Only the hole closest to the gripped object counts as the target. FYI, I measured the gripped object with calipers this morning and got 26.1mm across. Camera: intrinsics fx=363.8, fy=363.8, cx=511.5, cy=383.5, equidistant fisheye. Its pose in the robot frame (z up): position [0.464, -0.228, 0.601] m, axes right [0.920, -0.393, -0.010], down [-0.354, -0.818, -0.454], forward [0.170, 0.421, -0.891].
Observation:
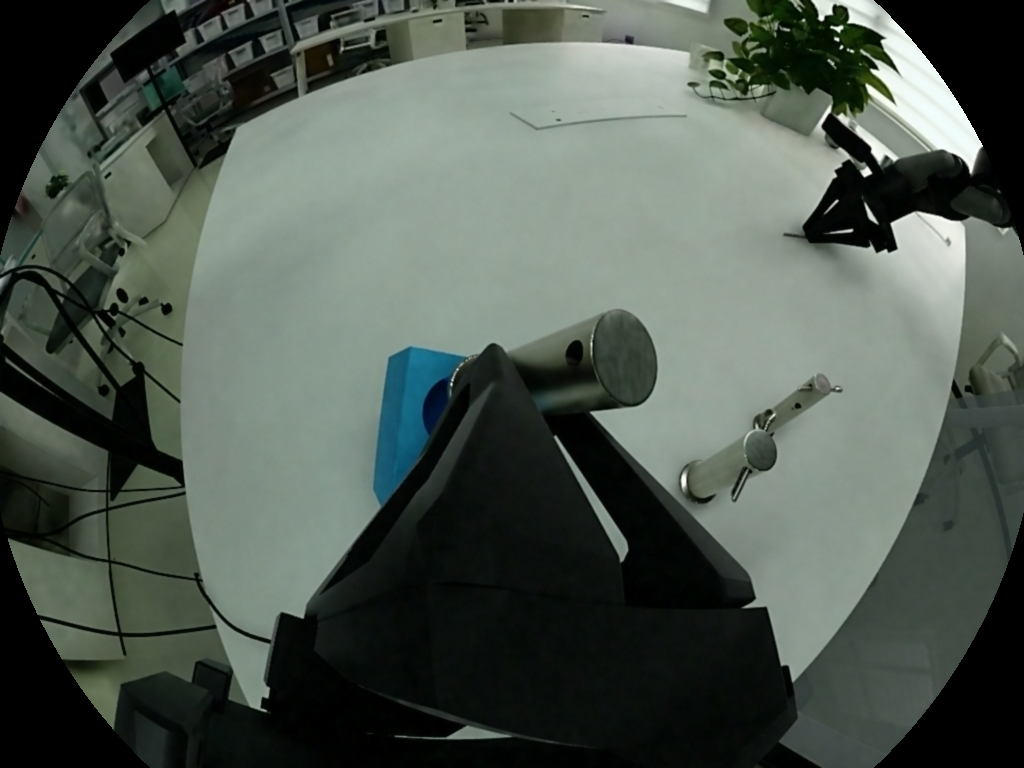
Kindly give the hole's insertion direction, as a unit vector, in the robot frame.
[-0.29, 0.55, -0.78]
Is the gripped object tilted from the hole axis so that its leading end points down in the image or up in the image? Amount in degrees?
Down, 7°
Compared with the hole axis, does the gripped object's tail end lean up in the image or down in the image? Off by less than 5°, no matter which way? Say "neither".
Up
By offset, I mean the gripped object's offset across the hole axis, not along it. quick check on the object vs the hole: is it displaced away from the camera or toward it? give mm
away from the camera, 2.6 mm
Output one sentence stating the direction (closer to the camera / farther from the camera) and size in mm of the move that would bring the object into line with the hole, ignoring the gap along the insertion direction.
Move it 2.6 mm closer to the camera.
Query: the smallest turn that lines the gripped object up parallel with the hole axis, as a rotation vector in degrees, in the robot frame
[5, -3, -4]
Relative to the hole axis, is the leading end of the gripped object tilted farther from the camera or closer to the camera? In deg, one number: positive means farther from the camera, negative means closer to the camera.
-1
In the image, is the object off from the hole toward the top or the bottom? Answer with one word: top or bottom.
top
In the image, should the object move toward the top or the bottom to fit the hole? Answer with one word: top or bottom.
bottom
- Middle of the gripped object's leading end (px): (482, 392)
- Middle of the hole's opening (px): (459, 412)
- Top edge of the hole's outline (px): (463, 375)
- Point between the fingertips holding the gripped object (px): (513, 375)
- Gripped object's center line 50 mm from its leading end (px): (580, 368)
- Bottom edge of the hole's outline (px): (455, 450)
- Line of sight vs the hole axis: 20°
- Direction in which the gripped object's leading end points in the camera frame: [-0.50, 0.13, 0.85]
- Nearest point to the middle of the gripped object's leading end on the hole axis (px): (473, 415)
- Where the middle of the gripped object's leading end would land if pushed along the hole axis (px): (468, 392)
